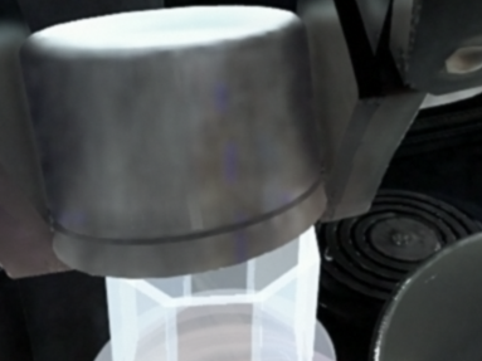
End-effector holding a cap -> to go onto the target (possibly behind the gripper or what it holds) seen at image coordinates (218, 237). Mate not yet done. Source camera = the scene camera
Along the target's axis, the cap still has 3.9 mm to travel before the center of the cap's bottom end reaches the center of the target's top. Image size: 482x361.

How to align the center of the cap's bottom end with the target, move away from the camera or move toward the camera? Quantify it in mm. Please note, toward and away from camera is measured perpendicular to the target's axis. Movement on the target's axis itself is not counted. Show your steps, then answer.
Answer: Bottom at x=197, y=213, target at x=218, y=237
Gap along the axis ≈ 3.9 mm
Pushed straight on, it lands at x=198, y=240
Its miss has a component of 2.3 px toward the camera
Scale that way ≈ 4.67 px/mm
Offset = 2.3 / 4.67 = 0.5 mm
Answer: away, 0.5 mm
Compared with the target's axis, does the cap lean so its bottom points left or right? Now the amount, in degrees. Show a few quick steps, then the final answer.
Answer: Bottom at x=197, y=213
20 mm back along its center line: x=174, y=52
If it were straight, that would be at x=194, y=58
The difference has a component of 21.3 px left
At about 9.42 px/mm, that's 21.3 / 9.42 = 2.3 mm
Its back end leans asin(2.3 / 20) = 7° that way, so its bottom points right
Answer: right, 7°
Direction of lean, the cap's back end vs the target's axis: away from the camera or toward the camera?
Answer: away
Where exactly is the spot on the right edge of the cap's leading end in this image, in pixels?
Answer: x=327, y=194
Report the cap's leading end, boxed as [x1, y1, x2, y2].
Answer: [54, 165, 326, 285]
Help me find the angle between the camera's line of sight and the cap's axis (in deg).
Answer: 66°
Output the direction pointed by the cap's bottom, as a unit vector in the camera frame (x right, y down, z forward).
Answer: [0.05, 0.95, 0.30]
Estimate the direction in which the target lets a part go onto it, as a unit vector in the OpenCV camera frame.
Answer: [-0.10, 0.91, 0.41]
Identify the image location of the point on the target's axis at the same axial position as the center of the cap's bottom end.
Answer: x=218, y=210
